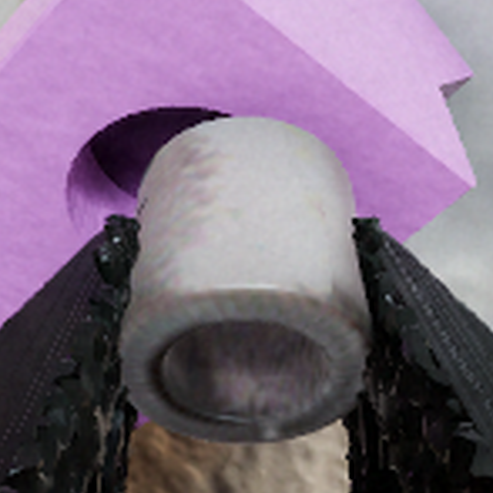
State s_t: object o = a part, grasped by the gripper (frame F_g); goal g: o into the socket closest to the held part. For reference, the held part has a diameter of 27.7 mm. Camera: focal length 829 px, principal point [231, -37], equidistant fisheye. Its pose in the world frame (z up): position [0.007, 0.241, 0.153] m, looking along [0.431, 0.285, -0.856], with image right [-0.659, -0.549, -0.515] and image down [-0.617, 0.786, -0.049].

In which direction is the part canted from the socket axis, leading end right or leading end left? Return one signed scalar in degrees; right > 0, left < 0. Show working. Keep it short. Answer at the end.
Leading end at [245, 200]
20 mm back along its center line: [245, 313]
If it were straight, that would be at [246, 311]
The difference has a component of 0.6 px left
At about 9.03 px/mm, that's 0.6 / 9.03 = 0.1 mm
Its rear end leans asin(0.1 / 20) = 0° that way
Final answer: 0
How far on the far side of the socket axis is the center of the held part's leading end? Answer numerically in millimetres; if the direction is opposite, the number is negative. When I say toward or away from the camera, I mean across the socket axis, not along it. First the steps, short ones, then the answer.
Leading end at [245, 200], socket at [184, 206]
Gap along the axis ≈ 1.1 mm
Pushed straight in, it lands at [245, 195]
Its miss has a component of 13.9 px closer to the camera
Scale that way ≈ 5.81 px/mm
Offset = 13.9 / 5.81 = 2.4 mm
Final answer: -2.4
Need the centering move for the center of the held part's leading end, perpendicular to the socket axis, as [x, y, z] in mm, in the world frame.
[4.5, 6.1, 3.3]
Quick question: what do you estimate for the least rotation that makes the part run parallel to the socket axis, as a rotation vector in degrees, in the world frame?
[1, 0, 0]
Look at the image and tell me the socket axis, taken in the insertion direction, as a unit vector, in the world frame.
[0.63, -0.04, -0.78]
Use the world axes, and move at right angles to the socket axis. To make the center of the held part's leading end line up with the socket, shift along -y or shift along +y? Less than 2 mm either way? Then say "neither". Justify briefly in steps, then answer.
Move right ≈ -7.9 mm, along [-0.68, -0.51, -0.52]
Move farther from the camera ≈ 2.4 mm, along [-0.37, 0.86, -0.35]
y: -7.9 × -0.51 + 2.4 × 0.86 = 6.1 mm
Final answer: +y
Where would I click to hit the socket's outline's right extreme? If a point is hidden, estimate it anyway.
[305, 210]
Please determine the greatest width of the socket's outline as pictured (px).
240 px
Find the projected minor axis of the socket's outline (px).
183 px
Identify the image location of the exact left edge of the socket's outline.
[65, 199]
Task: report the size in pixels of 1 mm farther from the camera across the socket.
5.7
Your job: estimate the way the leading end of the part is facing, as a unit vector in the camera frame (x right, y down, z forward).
[0.01, -0.40, 0.92]
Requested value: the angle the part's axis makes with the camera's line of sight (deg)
40°
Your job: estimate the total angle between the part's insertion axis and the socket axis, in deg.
1°
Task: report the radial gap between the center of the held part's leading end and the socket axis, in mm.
8.3 mm
